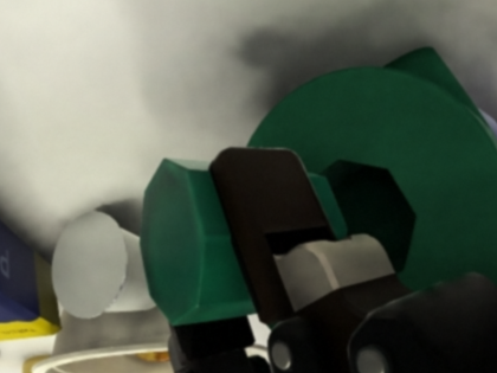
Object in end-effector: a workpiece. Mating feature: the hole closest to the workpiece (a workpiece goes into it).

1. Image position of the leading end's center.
[297, 235]
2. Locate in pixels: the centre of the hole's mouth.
[349, 226]
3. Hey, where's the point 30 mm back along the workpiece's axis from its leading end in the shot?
[200, 239]
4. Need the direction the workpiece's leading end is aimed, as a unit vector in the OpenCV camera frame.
[0.83, 0.10, 0.55]
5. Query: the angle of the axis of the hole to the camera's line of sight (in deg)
26°
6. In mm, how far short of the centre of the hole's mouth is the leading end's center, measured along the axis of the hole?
13.1 mm
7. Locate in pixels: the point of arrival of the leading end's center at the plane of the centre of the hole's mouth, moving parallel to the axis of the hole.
[320, 231]
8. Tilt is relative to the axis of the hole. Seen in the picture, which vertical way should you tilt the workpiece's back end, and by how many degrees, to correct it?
Down, 6°
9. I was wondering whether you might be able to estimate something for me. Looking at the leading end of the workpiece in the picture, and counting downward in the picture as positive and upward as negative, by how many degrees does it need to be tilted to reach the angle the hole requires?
-6°
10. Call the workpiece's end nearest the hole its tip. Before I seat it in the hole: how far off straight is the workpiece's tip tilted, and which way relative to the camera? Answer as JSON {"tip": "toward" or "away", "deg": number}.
{"tip": "toward", "deg": 17}
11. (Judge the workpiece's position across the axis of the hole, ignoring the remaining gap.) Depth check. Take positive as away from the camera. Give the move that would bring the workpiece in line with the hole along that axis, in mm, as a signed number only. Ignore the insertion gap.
-10.1
